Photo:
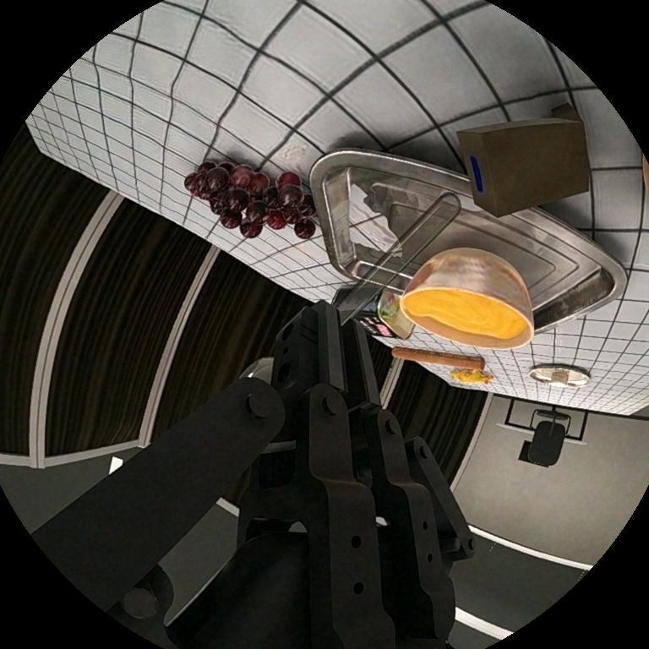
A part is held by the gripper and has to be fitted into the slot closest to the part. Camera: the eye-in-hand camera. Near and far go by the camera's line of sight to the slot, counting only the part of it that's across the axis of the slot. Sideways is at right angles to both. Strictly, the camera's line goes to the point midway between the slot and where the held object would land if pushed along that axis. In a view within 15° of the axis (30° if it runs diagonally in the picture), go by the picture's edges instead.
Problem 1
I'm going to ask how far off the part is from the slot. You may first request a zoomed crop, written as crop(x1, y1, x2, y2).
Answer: crop(350, 100, 530, 280)
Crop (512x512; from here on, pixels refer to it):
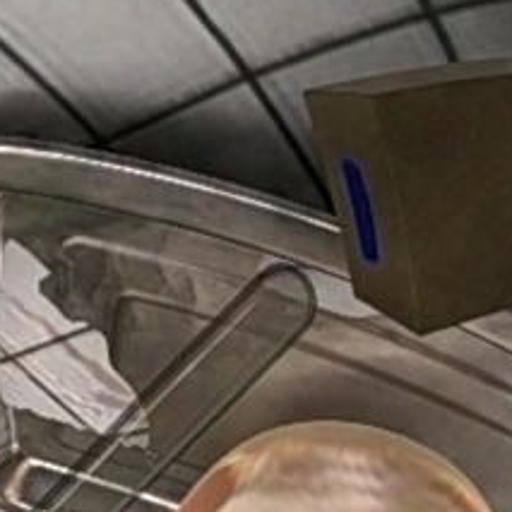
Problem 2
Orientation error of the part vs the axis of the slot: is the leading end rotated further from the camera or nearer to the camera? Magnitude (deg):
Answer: 1 deg nearer
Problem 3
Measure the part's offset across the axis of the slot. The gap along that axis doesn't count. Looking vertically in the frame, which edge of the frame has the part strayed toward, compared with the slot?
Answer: The bottom edge
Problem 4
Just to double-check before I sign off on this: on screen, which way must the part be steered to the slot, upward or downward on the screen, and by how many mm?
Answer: Upward, 5.8 mm
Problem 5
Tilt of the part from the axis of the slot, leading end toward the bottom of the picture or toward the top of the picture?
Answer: Up
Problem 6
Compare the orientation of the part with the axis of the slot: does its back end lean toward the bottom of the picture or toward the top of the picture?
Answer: Down
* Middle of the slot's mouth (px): (362, 213)
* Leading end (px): (309, 277)
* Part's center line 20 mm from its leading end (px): (202, 385)
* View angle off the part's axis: 71 deg
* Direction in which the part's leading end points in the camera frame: [0.64, -0.65, -0.40]
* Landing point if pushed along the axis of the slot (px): (382, 254)
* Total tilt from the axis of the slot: 24 deg
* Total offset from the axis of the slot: 5.9 mm
